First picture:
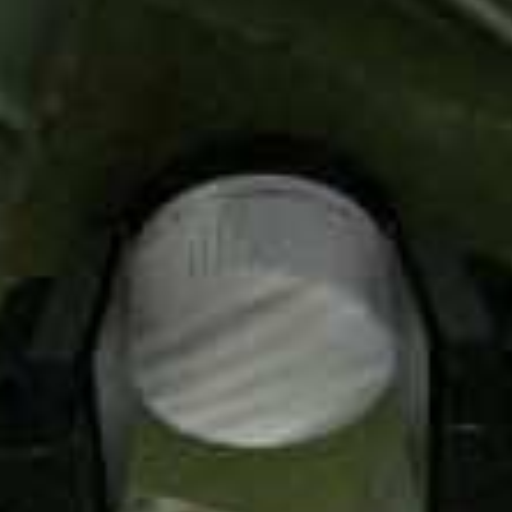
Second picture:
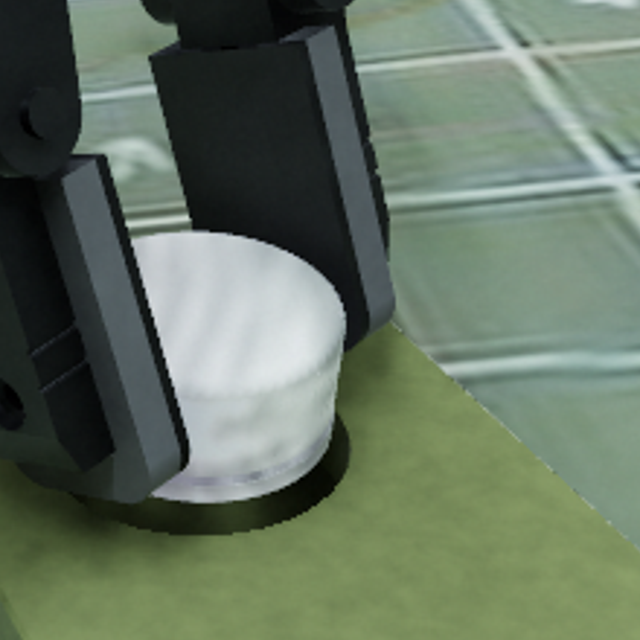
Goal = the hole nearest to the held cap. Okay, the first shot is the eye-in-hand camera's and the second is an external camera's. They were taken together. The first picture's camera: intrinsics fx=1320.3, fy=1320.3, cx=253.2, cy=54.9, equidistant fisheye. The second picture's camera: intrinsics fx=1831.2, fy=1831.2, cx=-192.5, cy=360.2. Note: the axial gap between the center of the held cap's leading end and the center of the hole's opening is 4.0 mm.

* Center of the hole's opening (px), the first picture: [259, 250]
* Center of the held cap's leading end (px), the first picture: [259, 270]
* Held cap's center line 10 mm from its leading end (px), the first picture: [262, 330]
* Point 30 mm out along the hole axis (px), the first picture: [269, 424]
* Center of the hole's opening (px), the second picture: [195, 442]
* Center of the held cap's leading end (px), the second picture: [193, 414]
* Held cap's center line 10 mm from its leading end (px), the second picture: [199, 346]
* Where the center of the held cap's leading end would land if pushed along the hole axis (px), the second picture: [193, 442]
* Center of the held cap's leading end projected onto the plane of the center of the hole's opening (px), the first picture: [258, 249]
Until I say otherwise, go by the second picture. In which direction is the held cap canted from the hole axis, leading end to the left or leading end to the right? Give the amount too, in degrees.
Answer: 4° left
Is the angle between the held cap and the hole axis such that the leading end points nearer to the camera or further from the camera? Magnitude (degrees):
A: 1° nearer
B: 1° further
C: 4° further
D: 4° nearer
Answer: C
